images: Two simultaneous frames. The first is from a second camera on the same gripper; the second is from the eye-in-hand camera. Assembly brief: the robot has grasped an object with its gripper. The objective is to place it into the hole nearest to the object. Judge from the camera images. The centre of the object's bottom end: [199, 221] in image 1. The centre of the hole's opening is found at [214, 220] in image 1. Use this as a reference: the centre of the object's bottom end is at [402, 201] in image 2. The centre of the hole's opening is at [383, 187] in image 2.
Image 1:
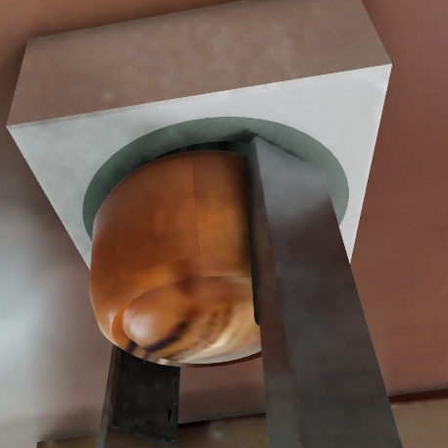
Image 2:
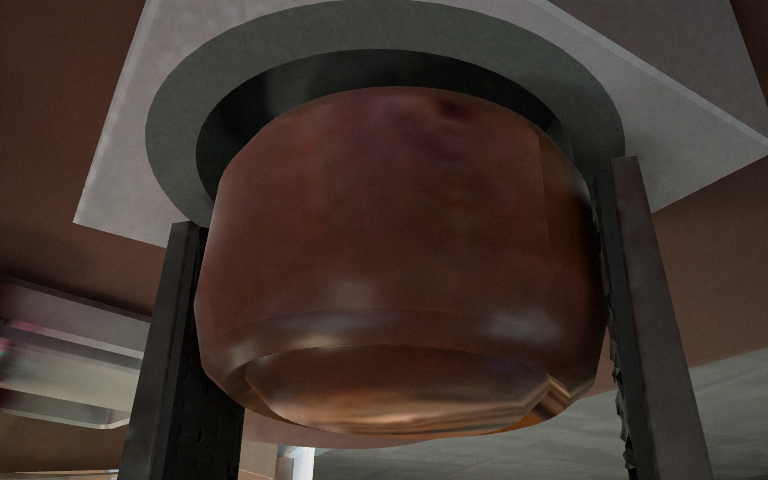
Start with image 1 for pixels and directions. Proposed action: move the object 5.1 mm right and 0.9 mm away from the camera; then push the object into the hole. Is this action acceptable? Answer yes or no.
Yes. It's already straight, so go ahead.
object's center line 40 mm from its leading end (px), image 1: [209, 333]
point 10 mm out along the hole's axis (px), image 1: [217, 245]
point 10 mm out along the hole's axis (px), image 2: [382, 233]
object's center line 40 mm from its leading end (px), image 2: [395, 410]
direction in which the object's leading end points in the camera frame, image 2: [0.04, -0.87, 0.49]
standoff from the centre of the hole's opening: 0.5 mm
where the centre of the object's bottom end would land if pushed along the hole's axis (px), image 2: [402, 199]
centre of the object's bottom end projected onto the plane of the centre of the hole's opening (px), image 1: [199, 220]
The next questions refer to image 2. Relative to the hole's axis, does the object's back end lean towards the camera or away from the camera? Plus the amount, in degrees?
towards, 0.2 degrees
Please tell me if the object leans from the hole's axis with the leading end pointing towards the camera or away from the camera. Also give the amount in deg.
away, 0.2 degrees
